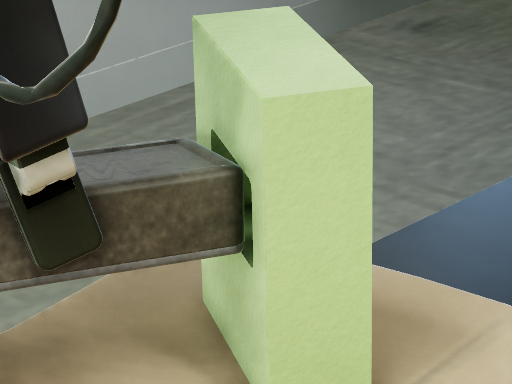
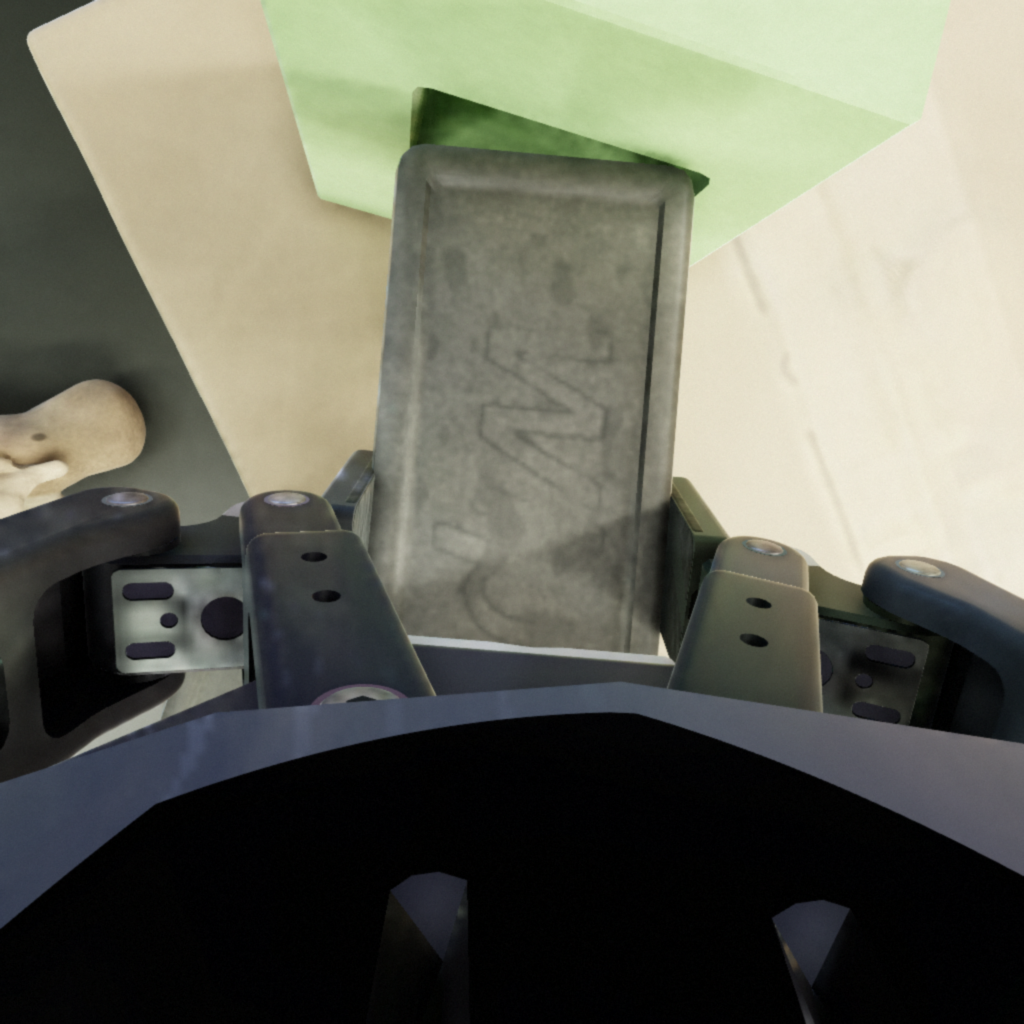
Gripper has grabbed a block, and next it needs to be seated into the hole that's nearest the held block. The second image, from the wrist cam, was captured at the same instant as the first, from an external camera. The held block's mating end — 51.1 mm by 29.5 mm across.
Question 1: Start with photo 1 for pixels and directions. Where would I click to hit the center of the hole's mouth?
[231, 196]

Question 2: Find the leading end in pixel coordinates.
[218, 192]

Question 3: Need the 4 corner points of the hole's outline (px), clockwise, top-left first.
[210, 126], [251, 181], [253, 271], [213, 209]

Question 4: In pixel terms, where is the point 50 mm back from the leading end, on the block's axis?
[76, 212]

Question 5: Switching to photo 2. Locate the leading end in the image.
[543, 183]

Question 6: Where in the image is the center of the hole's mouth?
[551, 166]

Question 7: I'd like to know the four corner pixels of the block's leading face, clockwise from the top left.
[406, 135], [691, 162], [655, 222], [421, 201]

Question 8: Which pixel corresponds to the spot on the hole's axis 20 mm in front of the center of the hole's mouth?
[526, 271]

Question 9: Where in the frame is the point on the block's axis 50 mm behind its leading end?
[522, 455]

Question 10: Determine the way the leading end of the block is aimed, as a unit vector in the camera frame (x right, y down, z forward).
[0.08, -1.00, -0.01]

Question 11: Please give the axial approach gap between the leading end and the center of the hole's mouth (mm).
4 mm

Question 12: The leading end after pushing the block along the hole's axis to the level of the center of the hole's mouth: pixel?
[549, 161]

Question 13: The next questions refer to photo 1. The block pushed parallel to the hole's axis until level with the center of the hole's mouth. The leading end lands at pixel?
[230, 190]

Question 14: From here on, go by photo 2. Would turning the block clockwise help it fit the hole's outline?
Yes.

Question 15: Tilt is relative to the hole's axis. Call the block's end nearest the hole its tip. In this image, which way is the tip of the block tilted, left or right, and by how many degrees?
Left, 9 degrees

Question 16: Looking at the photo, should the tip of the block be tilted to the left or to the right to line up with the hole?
To the right.

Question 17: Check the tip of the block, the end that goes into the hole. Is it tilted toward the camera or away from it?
Away from it

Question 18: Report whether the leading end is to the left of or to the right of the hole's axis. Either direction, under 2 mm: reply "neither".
neither

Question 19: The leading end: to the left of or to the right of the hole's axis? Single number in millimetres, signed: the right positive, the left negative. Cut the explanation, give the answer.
-1

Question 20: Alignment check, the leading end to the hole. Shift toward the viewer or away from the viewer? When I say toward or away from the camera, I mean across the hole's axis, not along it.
Away

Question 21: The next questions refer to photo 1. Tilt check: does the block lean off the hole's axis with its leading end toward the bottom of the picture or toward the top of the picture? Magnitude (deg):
Up, 1°

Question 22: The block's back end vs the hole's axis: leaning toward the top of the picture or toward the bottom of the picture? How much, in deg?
Down, 1°
